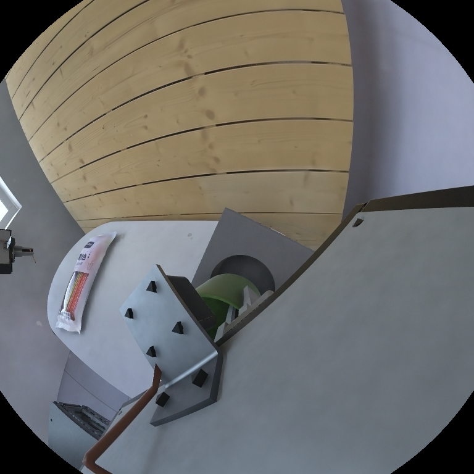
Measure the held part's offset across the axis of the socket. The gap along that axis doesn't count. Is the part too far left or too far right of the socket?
left
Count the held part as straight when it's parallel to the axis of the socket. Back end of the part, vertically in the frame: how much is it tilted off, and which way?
2°, up
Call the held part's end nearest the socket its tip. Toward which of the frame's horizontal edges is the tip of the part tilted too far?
Toward the bottom edge
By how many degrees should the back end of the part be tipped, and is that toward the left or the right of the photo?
6°, toward the left.
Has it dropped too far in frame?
Yes
